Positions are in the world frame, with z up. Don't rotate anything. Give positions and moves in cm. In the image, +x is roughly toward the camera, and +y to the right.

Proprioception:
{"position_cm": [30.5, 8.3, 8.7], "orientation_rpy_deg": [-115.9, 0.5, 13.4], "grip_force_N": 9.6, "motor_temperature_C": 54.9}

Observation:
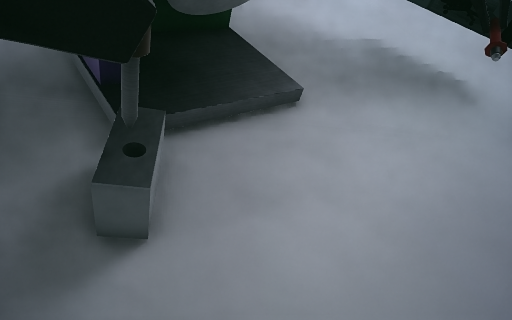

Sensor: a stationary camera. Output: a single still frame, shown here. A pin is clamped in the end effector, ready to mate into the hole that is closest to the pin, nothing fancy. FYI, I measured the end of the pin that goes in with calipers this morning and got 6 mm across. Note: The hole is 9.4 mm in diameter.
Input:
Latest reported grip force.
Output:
9.6 N

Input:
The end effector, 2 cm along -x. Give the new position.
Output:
[28.5, 8.3, 8.7]

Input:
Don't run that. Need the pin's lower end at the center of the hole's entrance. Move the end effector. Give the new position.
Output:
[30.9, 8.6, 7.9]
